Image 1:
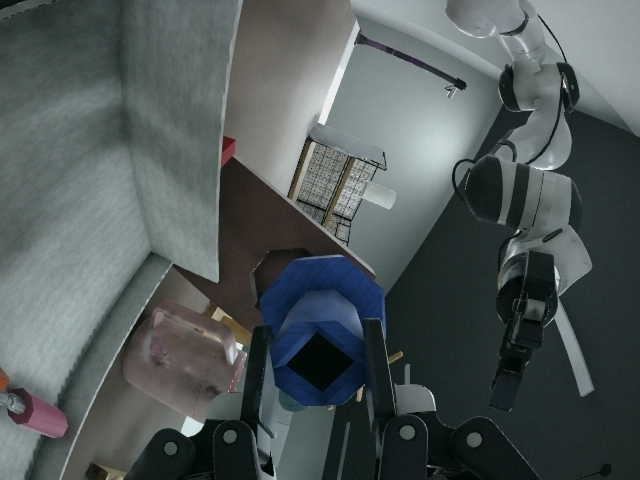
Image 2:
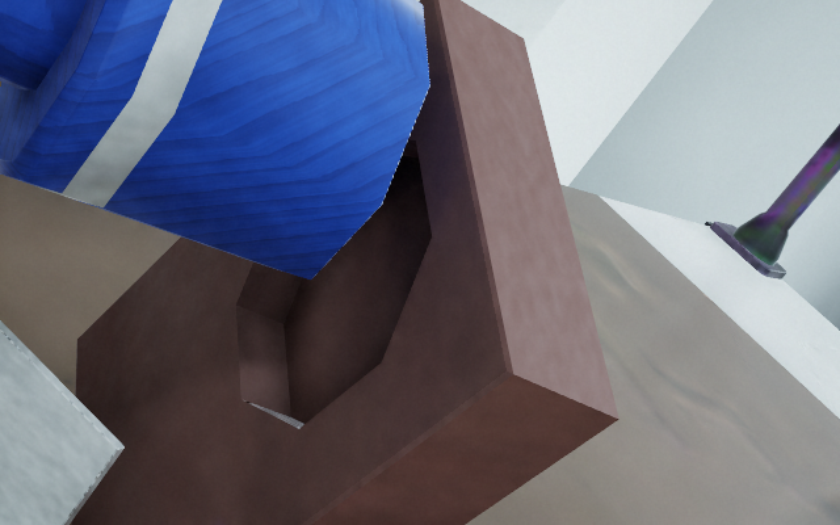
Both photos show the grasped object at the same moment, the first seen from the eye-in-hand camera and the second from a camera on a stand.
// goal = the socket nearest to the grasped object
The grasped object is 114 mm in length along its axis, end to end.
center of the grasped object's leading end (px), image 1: [325, 295]
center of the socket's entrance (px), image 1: [290, 289]
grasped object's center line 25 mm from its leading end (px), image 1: [324, 304]
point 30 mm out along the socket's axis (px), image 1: [285, 303]
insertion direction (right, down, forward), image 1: [0.02, -0.15, 0.99]
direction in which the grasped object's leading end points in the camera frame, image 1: [0.04, -0.03, 1.00]
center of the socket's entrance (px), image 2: [326, 273]
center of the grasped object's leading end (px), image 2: [343, 139]
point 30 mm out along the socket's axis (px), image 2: [206, 221]
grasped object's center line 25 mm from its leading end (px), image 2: [237, 88]
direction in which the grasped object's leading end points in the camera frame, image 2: [0.81, 0.36, 0.45]
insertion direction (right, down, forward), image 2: [0.75, 0.35, 0.56]
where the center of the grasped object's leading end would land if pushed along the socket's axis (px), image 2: [382, 159]
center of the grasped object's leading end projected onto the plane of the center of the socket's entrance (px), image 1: [325, 291]
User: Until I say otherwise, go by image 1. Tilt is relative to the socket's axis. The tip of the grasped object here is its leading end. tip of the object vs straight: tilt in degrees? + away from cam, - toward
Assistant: +7°
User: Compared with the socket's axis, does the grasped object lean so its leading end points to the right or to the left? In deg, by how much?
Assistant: 2 degrees right
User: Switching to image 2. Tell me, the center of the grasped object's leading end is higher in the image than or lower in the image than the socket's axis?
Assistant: higher
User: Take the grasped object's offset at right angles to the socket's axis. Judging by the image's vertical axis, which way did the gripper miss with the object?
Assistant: Up
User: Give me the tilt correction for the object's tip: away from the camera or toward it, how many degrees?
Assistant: Away from the camera, 7°
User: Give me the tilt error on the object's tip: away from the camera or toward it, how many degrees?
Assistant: Toward the camera, 7°
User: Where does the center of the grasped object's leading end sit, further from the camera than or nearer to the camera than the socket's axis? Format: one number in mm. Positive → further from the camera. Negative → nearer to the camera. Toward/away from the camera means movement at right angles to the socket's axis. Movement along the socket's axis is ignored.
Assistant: -1
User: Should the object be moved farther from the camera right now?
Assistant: Yes
